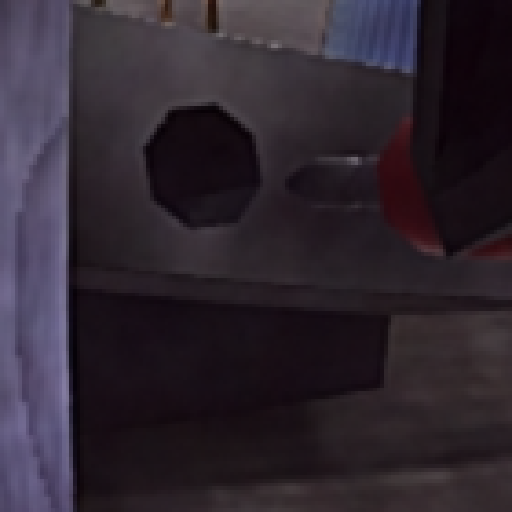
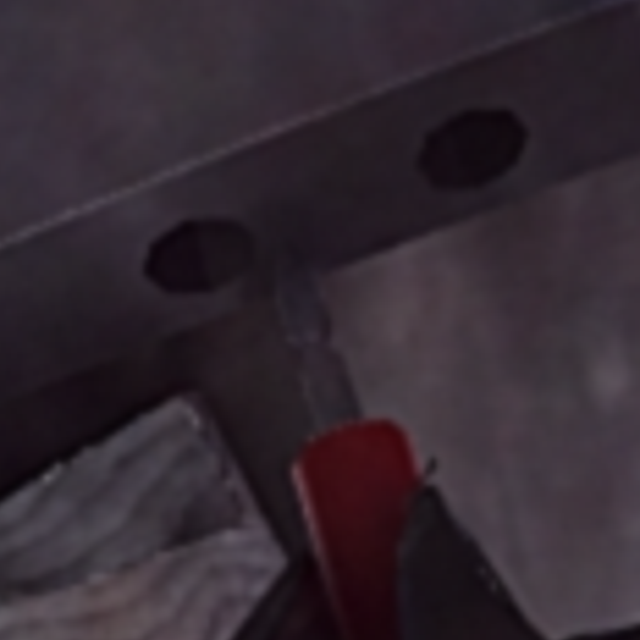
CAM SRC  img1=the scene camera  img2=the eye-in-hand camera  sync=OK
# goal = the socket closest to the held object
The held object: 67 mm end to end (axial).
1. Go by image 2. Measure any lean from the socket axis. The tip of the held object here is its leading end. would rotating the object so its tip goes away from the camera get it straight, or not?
yes
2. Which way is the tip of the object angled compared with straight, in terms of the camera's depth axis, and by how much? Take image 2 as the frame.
Toward the camera, 6°
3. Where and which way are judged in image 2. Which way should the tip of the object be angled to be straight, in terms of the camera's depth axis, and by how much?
Away from the camera, 6°
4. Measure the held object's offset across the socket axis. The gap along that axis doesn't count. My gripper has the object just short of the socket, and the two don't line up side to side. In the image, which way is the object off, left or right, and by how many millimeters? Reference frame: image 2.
Right, 11.4 mm
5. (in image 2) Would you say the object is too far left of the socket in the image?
No
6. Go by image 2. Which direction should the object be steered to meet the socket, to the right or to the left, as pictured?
It should be steered to the left.
